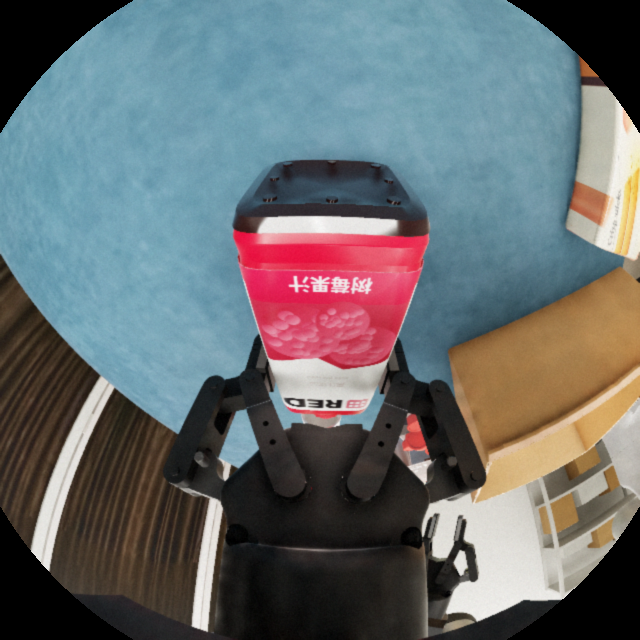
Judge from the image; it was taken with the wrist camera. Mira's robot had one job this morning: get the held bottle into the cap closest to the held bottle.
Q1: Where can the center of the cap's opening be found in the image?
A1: (321, 412)
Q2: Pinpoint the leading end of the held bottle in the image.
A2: (325, 401)
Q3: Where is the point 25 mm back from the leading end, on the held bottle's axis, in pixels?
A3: (326, 390)
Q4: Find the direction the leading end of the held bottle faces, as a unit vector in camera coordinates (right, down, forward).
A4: [0.01, 0.64, 0.77]
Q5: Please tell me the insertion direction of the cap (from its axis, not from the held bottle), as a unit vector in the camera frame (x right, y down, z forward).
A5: [0.00, 0.77, 0.63]
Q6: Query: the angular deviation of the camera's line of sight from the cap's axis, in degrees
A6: 30°
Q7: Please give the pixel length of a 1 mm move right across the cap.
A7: 1.0
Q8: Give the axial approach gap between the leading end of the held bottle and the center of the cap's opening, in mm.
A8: 20.0 mm
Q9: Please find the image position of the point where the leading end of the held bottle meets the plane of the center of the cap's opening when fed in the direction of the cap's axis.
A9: (325, 412)
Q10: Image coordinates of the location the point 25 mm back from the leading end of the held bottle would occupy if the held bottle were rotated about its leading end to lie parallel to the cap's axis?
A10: (326, 385)
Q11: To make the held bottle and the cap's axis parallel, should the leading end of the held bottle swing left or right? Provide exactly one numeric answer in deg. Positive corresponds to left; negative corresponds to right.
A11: 0
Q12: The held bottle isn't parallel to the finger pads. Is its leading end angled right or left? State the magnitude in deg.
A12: 0°
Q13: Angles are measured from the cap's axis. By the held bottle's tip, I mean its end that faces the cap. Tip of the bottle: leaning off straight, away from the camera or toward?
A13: Away
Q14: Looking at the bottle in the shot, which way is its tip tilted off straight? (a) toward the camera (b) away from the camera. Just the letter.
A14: b
